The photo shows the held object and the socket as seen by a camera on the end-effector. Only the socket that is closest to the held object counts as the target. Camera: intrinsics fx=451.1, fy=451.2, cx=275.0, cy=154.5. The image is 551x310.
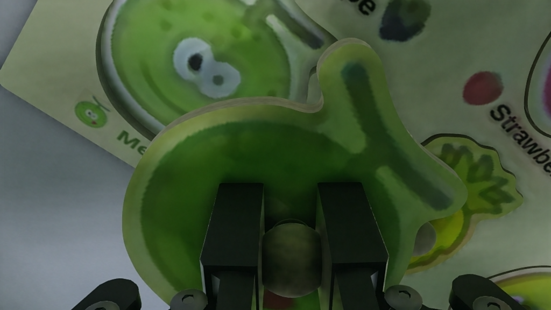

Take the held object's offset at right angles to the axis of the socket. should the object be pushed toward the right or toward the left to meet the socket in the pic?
toward the left

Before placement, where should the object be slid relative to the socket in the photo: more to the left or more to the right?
It should be slid more to the left.

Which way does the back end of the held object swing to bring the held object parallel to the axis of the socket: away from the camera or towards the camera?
Away

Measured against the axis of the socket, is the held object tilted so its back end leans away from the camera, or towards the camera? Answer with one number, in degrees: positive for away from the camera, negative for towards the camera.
-13

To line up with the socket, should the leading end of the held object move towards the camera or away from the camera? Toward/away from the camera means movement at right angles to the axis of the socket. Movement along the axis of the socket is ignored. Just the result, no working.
Towards

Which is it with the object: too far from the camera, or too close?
Too far from the camera, 1.7 mm.
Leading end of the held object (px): (291, 206)
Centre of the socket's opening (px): (216, 66)
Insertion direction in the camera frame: [0.07, -0.63, 0.77]
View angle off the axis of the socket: 30°
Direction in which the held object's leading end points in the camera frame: [0.00, -0.45, 0.89]
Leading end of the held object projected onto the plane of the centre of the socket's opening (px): (297, 89)
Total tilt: 13°
